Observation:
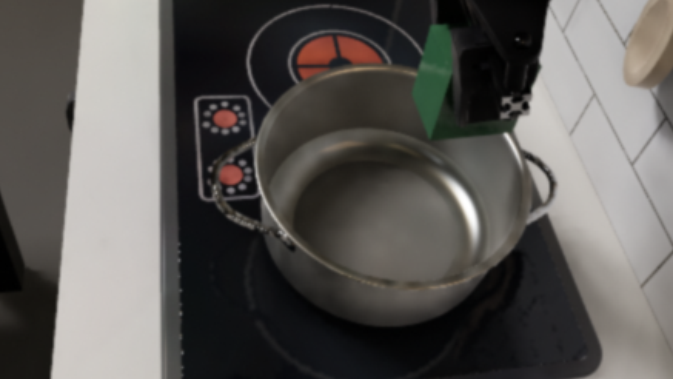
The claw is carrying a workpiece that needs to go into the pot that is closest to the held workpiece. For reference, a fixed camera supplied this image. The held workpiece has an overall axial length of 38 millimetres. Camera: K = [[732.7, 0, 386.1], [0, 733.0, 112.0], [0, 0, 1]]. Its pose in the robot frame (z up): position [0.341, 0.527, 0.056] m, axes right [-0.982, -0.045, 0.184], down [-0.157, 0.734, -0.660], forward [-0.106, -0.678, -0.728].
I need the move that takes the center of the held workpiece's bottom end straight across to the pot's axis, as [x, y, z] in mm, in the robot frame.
[21.3, 7.4, 0.0]
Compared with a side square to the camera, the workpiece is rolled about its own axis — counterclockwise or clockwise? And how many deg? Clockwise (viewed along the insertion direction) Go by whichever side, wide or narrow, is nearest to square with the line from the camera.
Counterclockwise, 33°
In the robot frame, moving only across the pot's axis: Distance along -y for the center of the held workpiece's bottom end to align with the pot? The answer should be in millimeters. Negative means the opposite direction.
-7.4
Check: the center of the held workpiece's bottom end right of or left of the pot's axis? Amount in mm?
Right, 18.8 mm
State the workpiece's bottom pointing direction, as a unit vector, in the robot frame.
[-0.02, 0.01, -1.00]
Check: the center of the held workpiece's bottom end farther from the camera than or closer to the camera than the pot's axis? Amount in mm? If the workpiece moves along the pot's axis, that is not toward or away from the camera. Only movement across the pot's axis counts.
Farther, 12.5 mm
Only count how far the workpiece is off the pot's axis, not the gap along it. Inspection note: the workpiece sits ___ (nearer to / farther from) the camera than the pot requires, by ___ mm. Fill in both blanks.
Farther from, 12.5 mm
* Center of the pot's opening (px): (396, 161)
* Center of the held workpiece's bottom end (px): (461, 113)
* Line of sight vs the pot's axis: 40°
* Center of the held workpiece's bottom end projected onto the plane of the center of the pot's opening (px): (444, 155)
